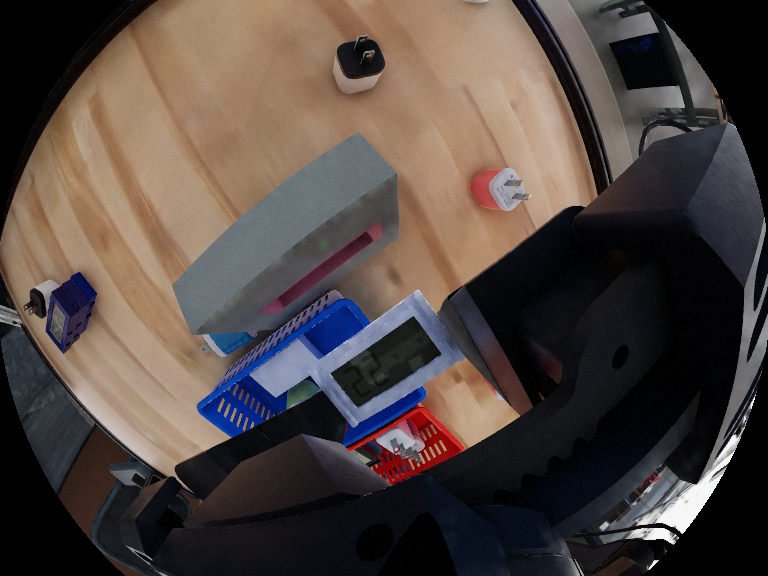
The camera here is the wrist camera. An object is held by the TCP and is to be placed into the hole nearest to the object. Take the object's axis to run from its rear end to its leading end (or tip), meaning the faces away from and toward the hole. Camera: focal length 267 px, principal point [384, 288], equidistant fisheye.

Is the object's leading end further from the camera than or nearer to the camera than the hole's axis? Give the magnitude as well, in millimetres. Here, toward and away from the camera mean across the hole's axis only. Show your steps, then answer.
Leading end at [361, 330], hole at [321, 271]
Gap along the axis ≈ 37.2 mm
Pushed straight in, it lands at [314, 261]
Its miss has a component of 13.0 px nearer to the camera
Scale that way ≈ 0.67 px/mm
Offset = 13.0 / 0.67 = 19.4 mm
=> 19.4 mm nearer
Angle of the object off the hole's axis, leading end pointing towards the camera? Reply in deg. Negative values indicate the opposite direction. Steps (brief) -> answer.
If it were straight, the object would be seen about 87° from end-on
It's seen about 93° from end-on
Its rear end leans 93 - 87 = 6° further from the camera, so its leading end points nearer to the camera
=> 6
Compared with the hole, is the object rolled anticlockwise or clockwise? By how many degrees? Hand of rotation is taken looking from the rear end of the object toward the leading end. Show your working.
Across its leading end, its midline runs from [312, 365] to [418, 289]
Matched to the hole, that would run from [309, 367] to [417, 289]
So it's rolled about 7° anticlockwise
=> 7° anticlockwise
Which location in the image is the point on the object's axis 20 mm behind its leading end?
[389, 367]
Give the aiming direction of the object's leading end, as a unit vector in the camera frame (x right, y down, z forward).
[-0.59, -0.81, 0.03]
